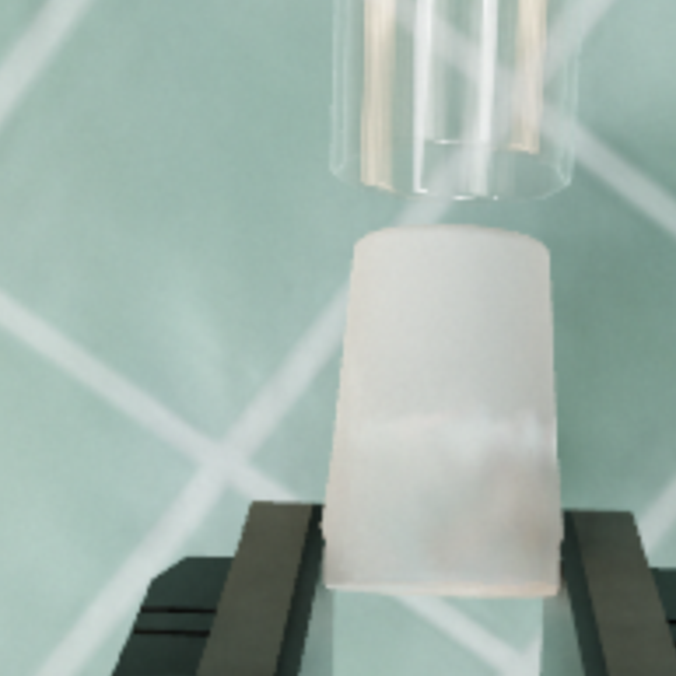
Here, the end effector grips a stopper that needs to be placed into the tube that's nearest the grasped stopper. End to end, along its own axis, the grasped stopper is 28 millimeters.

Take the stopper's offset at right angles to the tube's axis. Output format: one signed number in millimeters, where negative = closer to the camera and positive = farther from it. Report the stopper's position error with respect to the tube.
-3
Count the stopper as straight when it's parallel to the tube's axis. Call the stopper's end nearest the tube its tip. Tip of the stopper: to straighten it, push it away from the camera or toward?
Toward
